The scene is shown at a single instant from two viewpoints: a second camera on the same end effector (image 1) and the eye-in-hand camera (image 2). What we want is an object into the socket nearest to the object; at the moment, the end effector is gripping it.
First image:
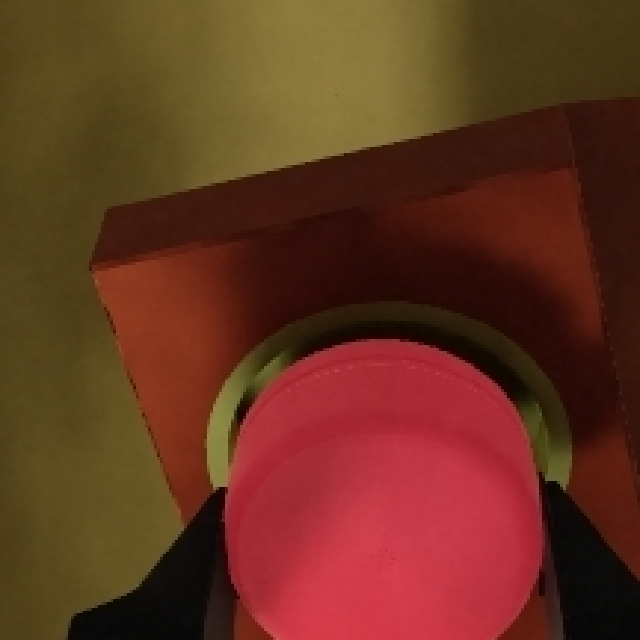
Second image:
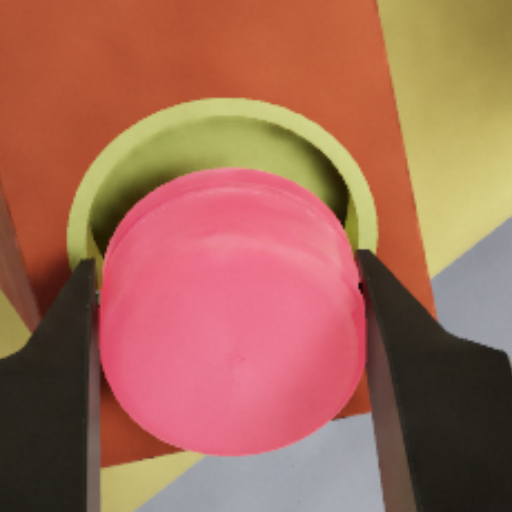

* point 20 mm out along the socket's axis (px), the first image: (384, 567)
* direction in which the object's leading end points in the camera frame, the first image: [0.16, -0.48, 0.86]
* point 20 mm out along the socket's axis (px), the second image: (231, 319)
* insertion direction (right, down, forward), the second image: [-0.03, -0.40, 0.92]
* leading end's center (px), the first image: (381, 468)
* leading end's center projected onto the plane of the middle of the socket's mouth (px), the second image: (226, 255)
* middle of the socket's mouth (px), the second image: (222, 241)
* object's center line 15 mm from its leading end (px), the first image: (380, 543)
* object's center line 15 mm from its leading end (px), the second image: (234, 344)
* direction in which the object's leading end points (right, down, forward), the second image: [-0.03, -0.46, 0.89]

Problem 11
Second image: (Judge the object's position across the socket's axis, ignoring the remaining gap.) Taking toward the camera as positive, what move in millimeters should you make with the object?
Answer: 2 mm
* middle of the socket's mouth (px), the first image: (386, 457)
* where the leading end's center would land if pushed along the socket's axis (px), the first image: (381, 441)

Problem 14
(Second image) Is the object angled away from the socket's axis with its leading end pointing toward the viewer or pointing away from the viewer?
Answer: toward
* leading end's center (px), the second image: (228, 275)
